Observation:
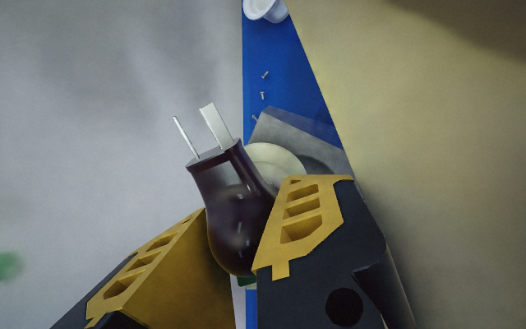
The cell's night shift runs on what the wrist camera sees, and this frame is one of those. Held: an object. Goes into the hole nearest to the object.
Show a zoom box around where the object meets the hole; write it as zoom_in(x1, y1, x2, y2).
zoom_in(180, 60, 420, 300)
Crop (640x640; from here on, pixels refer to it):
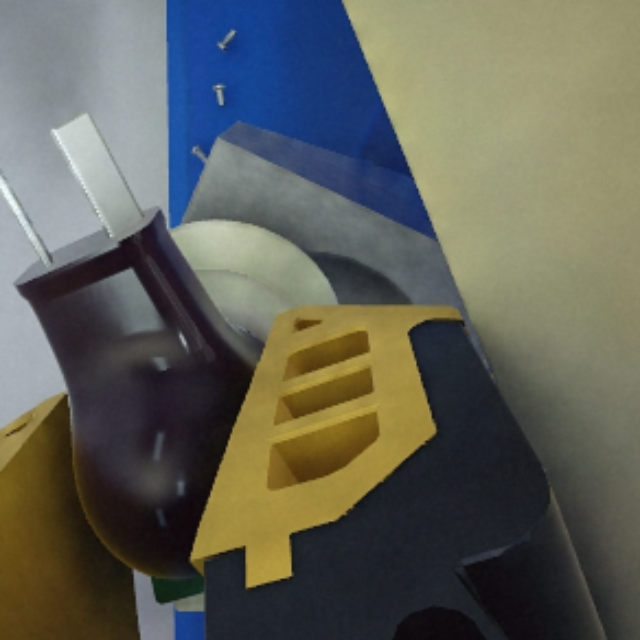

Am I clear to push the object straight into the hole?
No. Swing the object's tail end 5 deg left, pivoting on its leading end. Shift the object 19.2 mm right and 2.4 mm away from the camera. Then guide it straight in.

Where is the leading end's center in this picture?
(222, 333)

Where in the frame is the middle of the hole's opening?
(310, 364)

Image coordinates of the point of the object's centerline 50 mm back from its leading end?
(181, 492)

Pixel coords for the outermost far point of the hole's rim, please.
(275, 459)

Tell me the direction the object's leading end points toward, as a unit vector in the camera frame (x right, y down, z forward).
[0.12, -0.38, 0.92]

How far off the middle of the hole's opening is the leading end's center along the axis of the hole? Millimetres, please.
4.4 mm

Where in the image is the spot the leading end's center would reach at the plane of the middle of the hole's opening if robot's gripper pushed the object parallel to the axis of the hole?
(226, 324)

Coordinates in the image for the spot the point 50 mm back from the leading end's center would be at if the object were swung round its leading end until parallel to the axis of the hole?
(150, 476)
